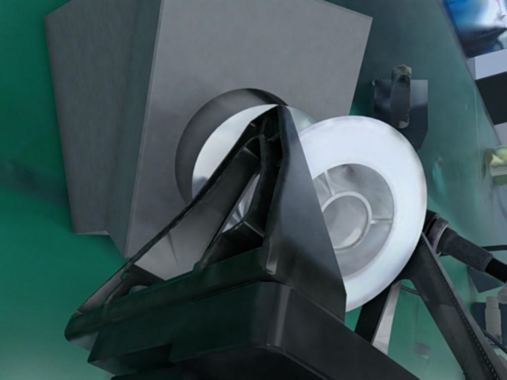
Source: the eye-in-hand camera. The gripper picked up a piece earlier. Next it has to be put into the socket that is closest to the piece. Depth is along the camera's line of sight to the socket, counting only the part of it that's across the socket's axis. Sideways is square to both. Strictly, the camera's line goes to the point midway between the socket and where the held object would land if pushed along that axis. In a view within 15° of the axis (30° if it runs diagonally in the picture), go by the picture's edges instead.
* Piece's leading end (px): (267, 182)
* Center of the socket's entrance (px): (244, 160)
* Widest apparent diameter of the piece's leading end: 155 px
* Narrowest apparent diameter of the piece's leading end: 137 px
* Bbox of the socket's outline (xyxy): [175, 88, 304, 227]
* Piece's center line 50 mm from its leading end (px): (332, 219)
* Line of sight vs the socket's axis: 33 degrees
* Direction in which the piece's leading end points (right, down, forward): [-0.40, -0.26, 0.88]
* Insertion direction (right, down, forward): [-0.50, -0.30, 0.82]
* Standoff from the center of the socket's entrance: 24 mm
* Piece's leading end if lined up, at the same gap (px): (271, 174)
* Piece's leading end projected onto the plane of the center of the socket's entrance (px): (241, 167)
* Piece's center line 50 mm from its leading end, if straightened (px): (345, 224)
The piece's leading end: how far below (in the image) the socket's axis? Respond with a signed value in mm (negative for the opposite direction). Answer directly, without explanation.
3
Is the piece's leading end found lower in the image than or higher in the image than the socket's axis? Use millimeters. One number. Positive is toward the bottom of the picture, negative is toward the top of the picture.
3
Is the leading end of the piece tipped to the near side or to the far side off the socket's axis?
Far side
